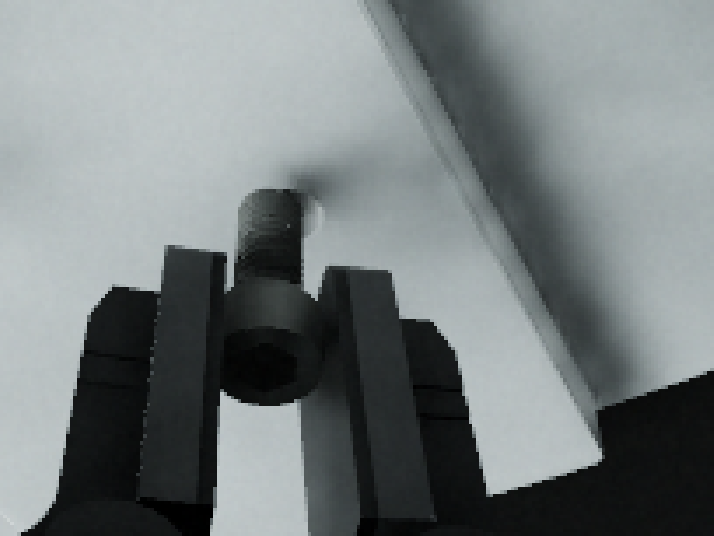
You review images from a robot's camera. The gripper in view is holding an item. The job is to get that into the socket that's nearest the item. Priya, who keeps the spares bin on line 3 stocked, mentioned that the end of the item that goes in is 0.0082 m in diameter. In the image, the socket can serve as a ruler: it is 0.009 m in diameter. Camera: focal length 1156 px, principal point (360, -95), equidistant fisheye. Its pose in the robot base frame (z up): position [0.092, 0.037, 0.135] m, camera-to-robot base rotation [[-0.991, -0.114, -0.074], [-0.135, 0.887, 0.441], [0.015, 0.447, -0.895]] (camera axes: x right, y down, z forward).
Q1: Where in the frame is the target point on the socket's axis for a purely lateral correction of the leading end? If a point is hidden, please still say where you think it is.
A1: (287, 239)
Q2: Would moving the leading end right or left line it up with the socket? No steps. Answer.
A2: right
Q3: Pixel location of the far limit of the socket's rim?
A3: (286, 240)
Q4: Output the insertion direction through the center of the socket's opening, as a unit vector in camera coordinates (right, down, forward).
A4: [-0.02, -0.45, 0.89]
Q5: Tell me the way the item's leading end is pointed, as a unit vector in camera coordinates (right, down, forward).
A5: [-0.05, -0.38, 0.92]
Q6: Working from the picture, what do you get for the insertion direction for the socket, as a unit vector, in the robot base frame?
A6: [0.00, 0.00, -1.00]
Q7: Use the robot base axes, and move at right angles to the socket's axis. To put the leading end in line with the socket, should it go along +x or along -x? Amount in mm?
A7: -x, 3 mm
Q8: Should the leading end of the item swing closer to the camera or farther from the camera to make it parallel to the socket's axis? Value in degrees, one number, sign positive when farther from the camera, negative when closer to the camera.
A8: -4
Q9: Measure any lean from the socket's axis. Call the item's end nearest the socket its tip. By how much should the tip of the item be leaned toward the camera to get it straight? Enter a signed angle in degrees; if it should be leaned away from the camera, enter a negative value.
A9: 4°
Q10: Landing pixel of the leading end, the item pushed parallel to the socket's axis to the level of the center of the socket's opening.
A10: (272, 188)
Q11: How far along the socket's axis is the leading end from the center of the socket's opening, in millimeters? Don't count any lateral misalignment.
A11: 5 mm
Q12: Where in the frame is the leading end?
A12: (270, 211)
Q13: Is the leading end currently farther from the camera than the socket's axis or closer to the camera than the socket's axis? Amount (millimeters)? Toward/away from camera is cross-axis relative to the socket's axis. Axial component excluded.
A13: closer, 5 mm
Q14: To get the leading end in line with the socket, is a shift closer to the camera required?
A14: no
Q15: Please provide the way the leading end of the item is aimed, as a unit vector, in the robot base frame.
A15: [0.02, 0.08, -1.00]
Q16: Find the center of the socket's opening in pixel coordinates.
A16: (288, 216)
